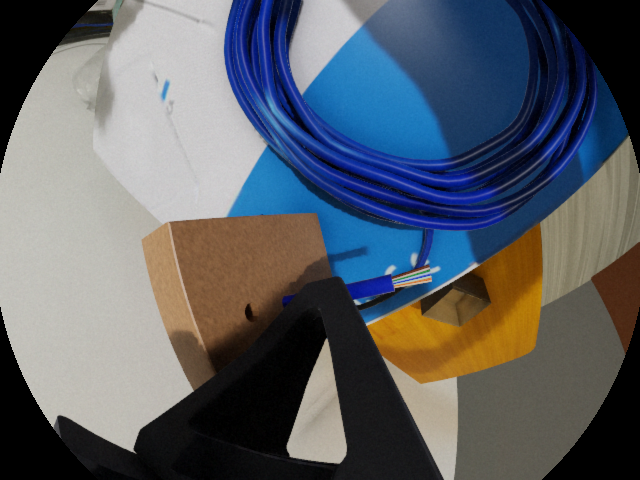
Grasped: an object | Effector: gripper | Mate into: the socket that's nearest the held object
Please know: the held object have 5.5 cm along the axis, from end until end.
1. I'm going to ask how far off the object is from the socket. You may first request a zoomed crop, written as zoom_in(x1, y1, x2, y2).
zoom_in(200, 270, 300, 370)
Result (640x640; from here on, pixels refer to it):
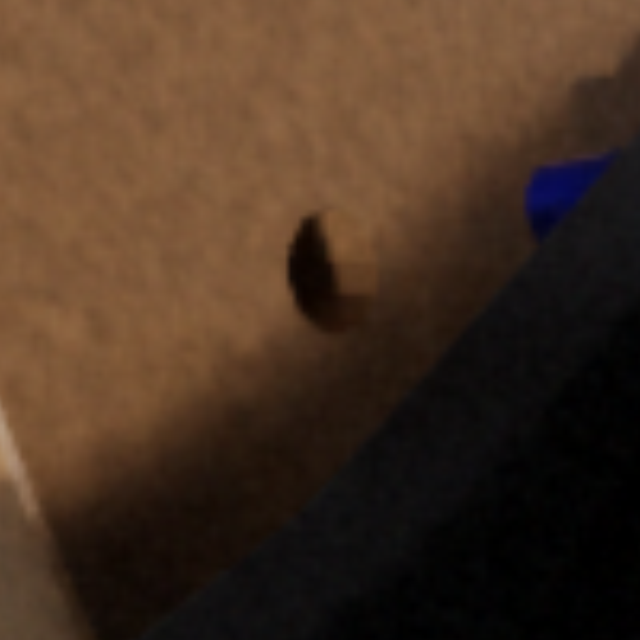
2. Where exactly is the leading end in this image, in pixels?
(554, 210)
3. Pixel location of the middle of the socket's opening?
(333, 270)
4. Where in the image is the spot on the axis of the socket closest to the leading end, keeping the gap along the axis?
(469, 267)
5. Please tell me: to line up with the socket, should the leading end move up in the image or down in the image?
down
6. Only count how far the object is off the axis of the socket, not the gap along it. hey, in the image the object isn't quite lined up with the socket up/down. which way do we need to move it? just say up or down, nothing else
down
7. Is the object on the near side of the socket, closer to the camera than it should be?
No
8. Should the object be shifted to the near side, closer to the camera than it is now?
Yes
